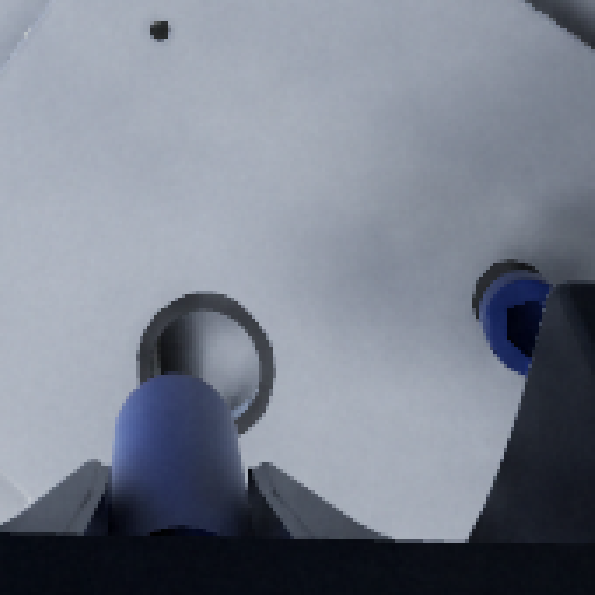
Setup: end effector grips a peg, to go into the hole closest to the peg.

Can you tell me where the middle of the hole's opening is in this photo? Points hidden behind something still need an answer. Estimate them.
(205,368)
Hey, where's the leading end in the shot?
(175,437)
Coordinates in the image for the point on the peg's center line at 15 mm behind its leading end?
(177,481)
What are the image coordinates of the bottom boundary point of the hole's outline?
(206,428)
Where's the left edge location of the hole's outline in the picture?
(151,366)
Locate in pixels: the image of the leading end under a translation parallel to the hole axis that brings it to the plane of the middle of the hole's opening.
(205,372)
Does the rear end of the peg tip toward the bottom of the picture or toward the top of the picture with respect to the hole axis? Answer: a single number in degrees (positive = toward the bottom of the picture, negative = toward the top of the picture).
4
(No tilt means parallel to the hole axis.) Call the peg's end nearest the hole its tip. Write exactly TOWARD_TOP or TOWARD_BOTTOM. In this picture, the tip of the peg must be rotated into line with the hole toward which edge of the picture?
TOWARD_BOTTOM
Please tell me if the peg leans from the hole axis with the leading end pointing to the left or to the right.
left
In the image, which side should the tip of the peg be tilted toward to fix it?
Right
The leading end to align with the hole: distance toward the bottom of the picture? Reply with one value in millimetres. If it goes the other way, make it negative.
-0.6
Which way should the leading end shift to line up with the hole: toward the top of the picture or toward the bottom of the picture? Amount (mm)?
0.6 mm up
